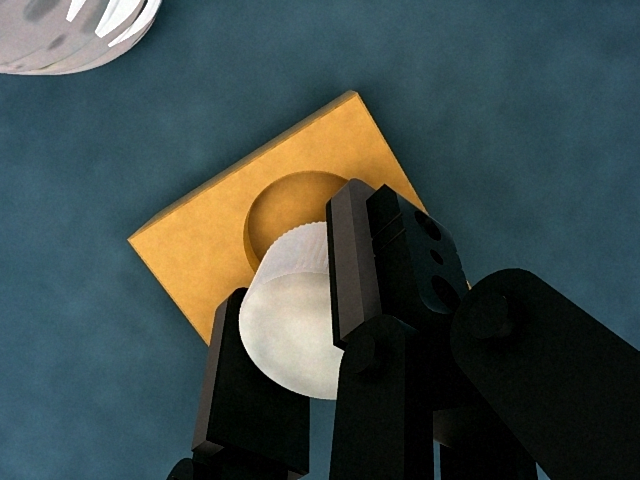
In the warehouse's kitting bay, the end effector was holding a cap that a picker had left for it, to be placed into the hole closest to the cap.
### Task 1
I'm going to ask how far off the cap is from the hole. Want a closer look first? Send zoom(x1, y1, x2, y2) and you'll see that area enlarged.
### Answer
zoom(200, 90, 530, 420)
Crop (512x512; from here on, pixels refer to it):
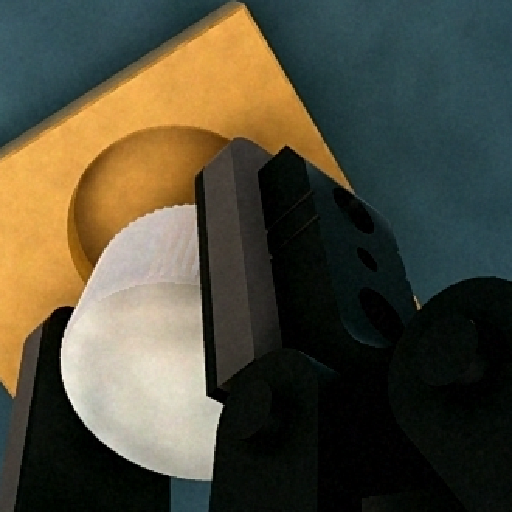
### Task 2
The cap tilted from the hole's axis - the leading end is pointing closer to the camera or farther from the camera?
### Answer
Closer
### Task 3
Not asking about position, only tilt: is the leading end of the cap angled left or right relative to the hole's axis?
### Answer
Right
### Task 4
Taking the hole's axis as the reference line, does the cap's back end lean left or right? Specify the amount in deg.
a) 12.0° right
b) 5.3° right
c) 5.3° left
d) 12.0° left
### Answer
d
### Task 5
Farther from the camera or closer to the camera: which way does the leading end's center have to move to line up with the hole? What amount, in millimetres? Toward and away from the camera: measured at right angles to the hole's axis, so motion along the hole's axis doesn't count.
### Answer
Closer, 2.0 mm
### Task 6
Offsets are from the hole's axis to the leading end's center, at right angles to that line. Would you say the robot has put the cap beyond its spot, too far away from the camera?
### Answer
Yes
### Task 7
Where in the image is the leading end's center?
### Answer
[208, 306]
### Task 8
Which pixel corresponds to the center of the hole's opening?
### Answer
[174, 231]
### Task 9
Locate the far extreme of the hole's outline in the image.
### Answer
[178, 329]
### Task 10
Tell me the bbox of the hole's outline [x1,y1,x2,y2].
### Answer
[67, 125, 280, 329]
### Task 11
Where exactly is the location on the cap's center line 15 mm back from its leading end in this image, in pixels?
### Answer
[187, 375]
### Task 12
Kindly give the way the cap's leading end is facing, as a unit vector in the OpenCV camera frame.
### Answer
[0.19, -0.50, 0.84]
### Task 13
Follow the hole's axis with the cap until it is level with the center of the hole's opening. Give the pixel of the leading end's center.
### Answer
[202, 241]
